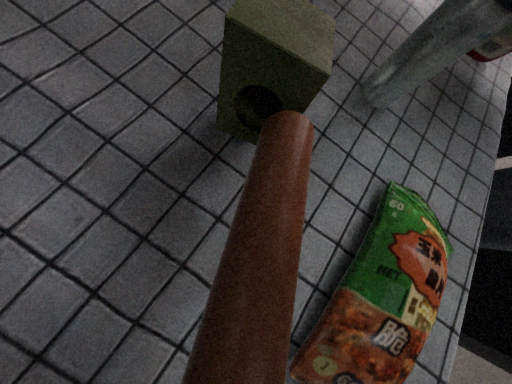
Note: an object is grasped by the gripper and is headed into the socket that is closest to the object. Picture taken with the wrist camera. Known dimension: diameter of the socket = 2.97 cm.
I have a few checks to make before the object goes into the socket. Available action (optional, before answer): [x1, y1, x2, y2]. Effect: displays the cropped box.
[120, 0, 430, 310]
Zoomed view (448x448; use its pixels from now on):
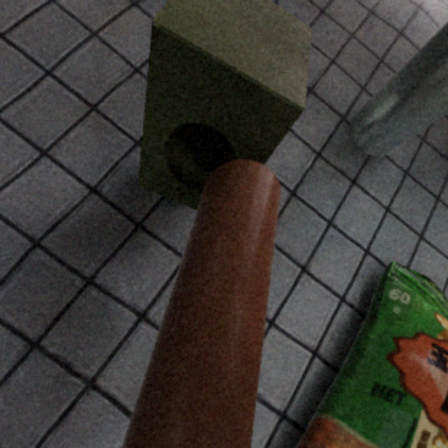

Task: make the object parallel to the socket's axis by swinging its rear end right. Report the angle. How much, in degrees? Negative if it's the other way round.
0

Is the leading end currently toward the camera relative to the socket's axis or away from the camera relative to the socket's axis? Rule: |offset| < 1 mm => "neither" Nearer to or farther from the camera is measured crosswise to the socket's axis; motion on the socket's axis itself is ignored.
toward

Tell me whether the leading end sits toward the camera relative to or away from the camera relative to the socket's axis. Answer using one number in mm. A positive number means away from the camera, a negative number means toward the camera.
-6.3

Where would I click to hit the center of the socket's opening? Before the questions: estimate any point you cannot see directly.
(199, 162)

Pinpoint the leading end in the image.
(241, 191)

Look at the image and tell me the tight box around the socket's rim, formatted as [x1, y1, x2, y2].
[164, 122, 236, 191]

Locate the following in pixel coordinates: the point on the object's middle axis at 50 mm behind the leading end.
(210, 331)

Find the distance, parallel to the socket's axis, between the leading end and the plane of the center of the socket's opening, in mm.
15.5 mm

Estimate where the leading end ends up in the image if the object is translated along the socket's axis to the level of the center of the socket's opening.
(248, 162)

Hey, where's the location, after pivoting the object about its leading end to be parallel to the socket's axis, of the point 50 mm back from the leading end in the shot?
(209, 330)
